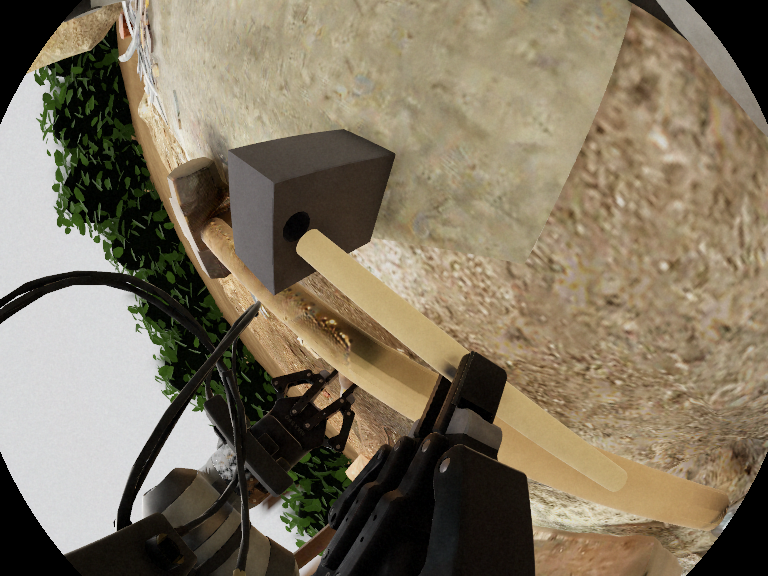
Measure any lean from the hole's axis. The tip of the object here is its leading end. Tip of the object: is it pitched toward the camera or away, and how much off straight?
Toward, 13°
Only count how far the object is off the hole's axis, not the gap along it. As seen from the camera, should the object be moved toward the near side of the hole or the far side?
near
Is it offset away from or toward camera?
Away
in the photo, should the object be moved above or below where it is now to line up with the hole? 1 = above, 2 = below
1
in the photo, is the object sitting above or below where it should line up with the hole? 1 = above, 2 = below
2
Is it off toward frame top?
No
